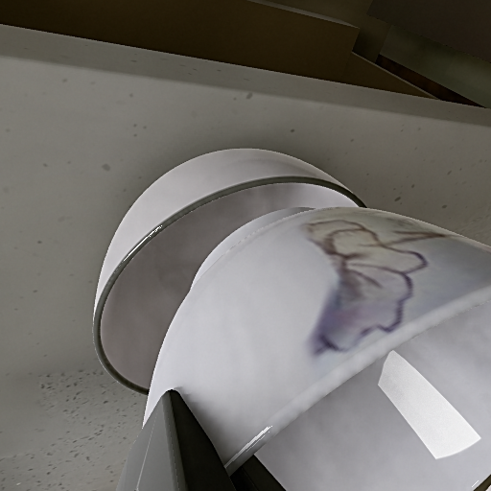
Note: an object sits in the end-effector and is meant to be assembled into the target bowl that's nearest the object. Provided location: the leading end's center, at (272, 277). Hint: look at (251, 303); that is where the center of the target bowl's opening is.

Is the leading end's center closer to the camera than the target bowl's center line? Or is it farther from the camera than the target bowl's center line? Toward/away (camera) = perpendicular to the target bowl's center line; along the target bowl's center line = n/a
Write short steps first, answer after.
Leading end at (272, 277), target bowl at (251, 303)
Gap along the axis ≈ 8.0 mm
Pushed straight in, it lands at (262, 259)
Its miss has a component of 33.0 px closer to the camera
Scale that way ≈ 1.75 px/mm
Offset = 33.0 / 1.75 = 18.9 mm
Answer: closer

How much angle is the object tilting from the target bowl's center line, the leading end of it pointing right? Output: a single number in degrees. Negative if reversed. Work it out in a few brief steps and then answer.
Leading end at (272, 277)
50 mm back along its center line: (368, 440)
If it were straight, that would be at (359, 446)
The difference has a component of 11.0 px right
At about 4.39 px/mm, that's 11.0 / 4.39 = 2.5 mm
Its rear end leans asin(2.5 / 50) = 3° that way, so its leading end points left
Answer: -3

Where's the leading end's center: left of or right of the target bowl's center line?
right
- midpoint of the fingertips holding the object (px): (168, 422)
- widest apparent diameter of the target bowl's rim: 297 px
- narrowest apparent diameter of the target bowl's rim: 180 px
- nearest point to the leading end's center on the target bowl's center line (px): (260, 321)
